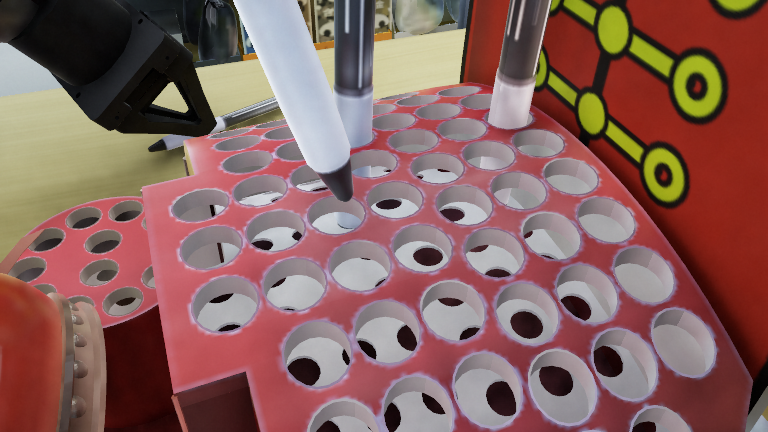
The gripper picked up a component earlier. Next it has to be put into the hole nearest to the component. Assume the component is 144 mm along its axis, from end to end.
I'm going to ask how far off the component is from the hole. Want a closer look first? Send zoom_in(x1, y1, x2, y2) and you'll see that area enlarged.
zoom_in(270, 90, 450, 270)
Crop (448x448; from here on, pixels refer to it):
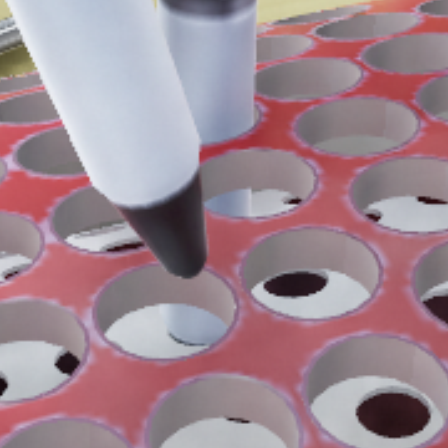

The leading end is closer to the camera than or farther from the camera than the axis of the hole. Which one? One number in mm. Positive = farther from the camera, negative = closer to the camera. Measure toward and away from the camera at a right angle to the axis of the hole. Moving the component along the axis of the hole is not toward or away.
+2.0

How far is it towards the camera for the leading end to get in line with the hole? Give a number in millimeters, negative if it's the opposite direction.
+2.0

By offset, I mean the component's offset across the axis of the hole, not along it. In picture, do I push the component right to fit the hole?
No

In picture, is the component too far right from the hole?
Yes

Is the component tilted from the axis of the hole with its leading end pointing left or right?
Right

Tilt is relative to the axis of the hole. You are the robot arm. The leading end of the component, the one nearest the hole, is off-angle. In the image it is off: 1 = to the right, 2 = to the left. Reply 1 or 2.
1
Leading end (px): (190, 270)
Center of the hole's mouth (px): (167, 310)
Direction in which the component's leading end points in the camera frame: [0.26, 0.70, 0.66]
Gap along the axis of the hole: 3.1 mm
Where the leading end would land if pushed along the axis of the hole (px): (191, 295)
